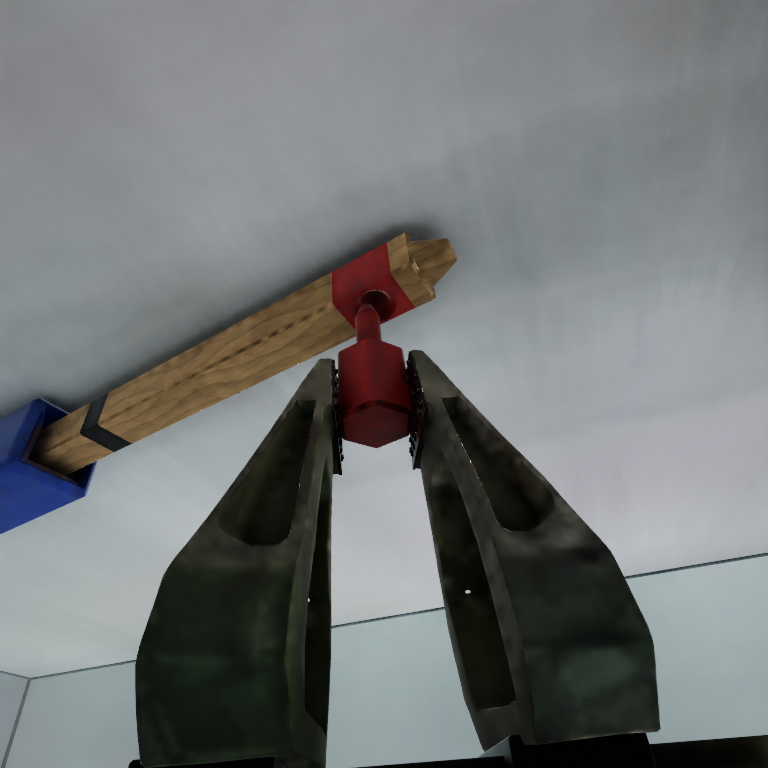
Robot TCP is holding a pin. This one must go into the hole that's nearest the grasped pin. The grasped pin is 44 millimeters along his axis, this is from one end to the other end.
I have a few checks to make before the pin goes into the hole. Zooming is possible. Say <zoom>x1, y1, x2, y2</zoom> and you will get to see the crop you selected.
<zoom>290, 240, 440, 390</zoom>
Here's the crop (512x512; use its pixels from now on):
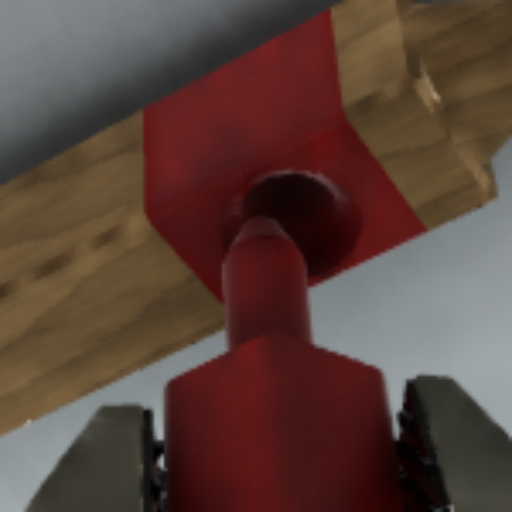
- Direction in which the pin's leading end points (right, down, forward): [-0.07, -0.75, 0.66]

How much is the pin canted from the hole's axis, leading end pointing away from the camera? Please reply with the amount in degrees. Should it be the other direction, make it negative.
1

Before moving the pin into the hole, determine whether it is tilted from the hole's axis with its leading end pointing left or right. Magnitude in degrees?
0°

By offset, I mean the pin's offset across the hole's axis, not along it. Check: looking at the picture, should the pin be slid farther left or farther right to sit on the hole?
Farther right

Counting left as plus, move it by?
-2.5 mm

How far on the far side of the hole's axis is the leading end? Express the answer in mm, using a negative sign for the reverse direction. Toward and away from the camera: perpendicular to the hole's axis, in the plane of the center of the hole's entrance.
-2.3
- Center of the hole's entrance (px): (289, 227)
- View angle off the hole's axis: 41°
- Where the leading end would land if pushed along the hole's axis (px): (259, 209)
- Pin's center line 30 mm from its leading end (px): (281, 490)
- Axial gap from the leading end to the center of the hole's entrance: 2.5 mm
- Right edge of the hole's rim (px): (355, 222)
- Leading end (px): (260, 228)
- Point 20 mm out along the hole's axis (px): (304, 391)
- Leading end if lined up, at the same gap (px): (291, 246)
